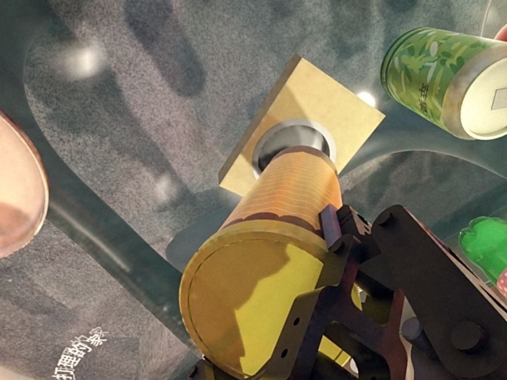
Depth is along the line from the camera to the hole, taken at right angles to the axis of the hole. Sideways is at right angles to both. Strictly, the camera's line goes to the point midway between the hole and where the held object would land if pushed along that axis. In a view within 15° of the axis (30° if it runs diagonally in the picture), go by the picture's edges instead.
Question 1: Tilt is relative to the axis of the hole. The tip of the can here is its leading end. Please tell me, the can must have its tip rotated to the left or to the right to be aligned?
To the left.
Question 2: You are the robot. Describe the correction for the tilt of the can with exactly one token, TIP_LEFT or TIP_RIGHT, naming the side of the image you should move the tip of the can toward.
TIP_LEFT
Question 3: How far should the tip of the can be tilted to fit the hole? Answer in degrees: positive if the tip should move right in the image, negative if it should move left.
-10°
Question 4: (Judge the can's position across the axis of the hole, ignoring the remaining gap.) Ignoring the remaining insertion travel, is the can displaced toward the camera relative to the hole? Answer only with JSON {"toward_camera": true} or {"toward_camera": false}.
{"toward_camera": false}
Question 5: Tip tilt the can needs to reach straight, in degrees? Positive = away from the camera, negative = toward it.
-22°
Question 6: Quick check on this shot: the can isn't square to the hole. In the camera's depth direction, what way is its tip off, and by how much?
Away from the camera, 22°
